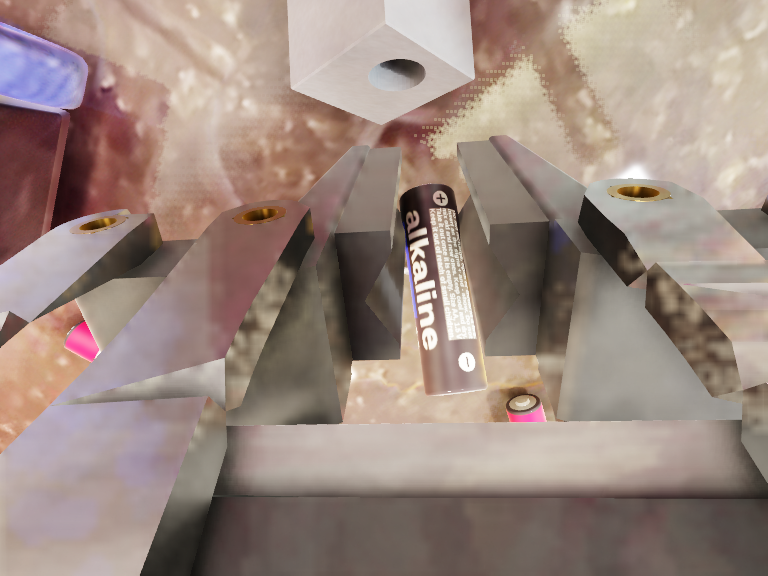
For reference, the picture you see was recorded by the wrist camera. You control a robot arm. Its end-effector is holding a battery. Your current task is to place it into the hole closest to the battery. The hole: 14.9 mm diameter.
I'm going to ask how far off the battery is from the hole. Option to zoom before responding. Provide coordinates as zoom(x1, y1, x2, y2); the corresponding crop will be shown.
zoom(230, 0, 640, 410)
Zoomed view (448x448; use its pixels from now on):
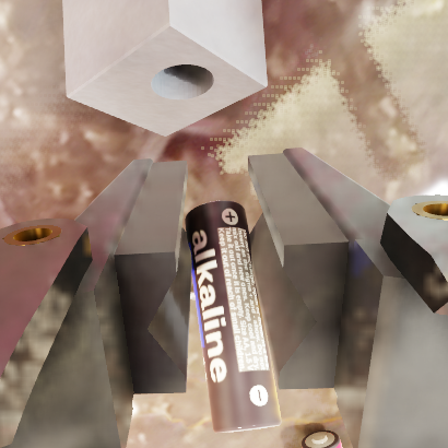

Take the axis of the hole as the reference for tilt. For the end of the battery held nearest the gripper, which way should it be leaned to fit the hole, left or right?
left

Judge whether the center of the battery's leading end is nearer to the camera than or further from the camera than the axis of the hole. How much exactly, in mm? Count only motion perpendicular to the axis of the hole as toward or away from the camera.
Further, 0.7 mm

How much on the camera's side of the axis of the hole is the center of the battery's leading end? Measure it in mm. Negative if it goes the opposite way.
-0.7

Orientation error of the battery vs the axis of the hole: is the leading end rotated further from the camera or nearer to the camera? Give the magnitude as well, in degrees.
Further, 10 deg
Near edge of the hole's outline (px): (180, 64)
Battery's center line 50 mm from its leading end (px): (247, 429)
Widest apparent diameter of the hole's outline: 63 px
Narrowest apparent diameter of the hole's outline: 35 px
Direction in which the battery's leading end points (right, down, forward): [-0.12, -0.96, 0.26]
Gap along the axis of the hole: 30.7 mm
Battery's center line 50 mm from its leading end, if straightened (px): (227, 427)
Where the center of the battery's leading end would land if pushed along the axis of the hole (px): (205, 82)
